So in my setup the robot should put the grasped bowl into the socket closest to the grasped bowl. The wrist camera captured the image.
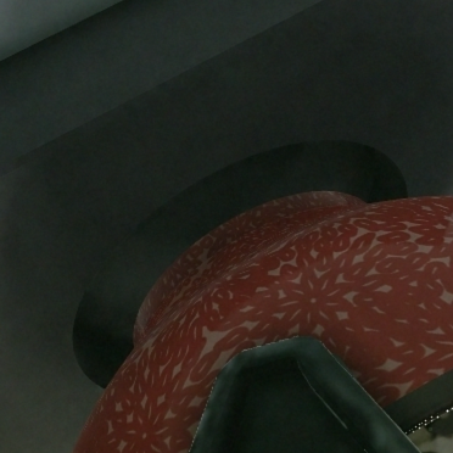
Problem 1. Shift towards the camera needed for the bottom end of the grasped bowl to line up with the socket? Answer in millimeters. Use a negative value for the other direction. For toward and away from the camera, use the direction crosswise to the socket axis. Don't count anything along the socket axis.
-4
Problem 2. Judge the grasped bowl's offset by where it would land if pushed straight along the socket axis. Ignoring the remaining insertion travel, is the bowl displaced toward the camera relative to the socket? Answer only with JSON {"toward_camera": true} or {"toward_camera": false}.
{"toward_camera": true}
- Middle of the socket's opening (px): (251, 280)
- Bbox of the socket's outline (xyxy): [74, 140, 407, 397]
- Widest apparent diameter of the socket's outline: 375 px
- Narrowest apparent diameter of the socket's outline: 192 px
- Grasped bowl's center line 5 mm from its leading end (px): (273, 309)
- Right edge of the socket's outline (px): (406, 184)
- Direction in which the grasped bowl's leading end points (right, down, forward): [-0.47, -0.66, 0.58]
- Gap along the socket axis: 5 mm
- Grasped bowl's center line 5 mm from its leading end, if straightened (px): (273, 309)
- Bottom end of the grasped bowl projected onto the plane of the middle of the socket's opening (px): (248, 269)
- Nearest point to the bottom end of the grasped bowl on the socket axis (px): (264, 300)
